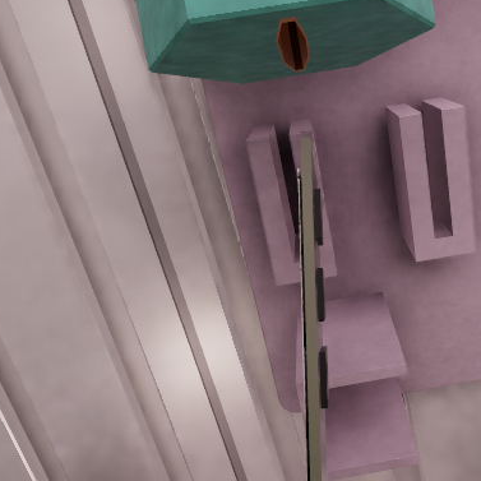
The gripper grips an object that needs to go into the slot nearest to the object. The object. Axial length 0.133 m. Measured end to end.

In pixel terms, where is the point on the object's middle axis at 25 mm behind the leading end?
(314, 296)

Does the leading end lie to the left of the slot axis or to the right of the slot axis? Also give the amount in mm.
0.5 mm left

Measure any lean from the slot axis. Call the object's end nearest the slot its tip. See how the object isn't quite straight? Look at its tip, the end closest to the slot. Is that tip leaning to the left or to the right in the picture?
Right

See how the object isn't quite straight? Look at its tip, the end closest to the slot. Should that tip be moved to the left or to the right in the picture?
Left

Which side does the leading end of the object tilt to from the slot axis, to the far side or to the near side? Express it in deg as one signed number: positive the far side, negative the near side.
13

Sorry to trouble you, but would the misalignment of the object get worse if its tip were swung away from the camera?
Yes

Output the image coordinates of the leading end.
(310, 163)

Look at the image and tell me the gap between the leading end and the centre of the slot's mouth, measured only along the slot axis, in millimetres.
19.6

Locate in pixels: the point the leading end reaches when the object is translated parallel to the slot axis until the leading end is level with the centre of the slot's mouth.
(292, 59)

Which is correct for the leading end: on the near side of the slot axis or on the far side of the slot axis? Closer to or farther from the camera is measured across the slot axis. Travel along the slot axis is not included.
Far side

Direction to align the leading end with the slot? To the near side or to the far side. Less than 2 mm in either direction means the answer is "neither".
Near side

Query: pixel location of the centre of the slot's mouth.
(294, 50)
